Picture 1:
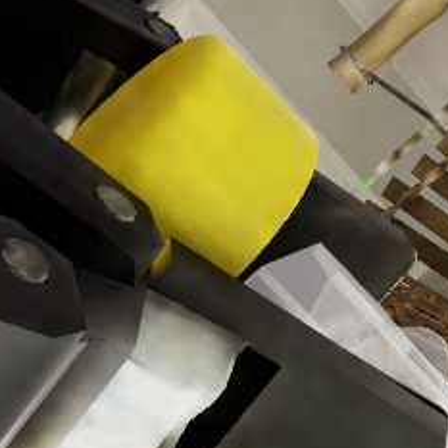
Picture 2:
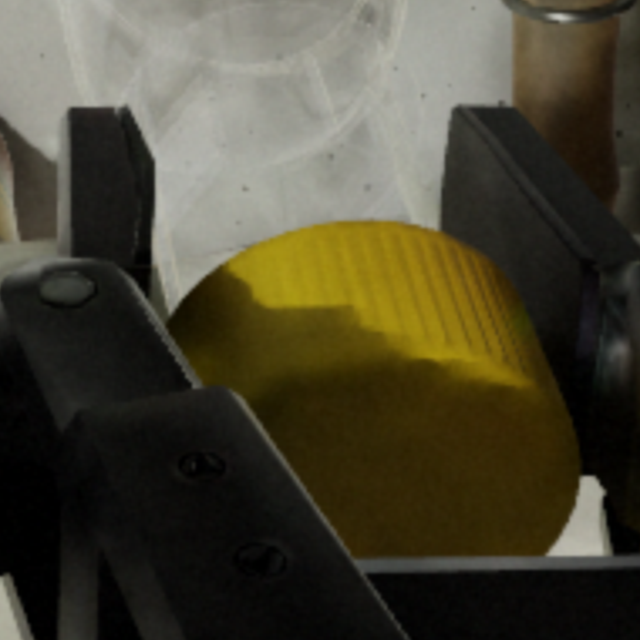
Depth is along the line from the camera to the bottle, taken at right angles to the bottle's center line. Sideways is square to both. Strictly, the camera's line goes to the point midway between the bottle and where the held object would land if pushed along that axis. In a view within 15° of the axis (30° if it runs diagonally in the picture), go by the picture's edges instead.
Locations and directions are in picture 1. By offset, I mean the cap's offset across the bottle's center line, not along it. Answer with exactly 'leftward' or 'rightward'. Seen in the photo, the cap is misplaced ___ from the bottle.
rightward
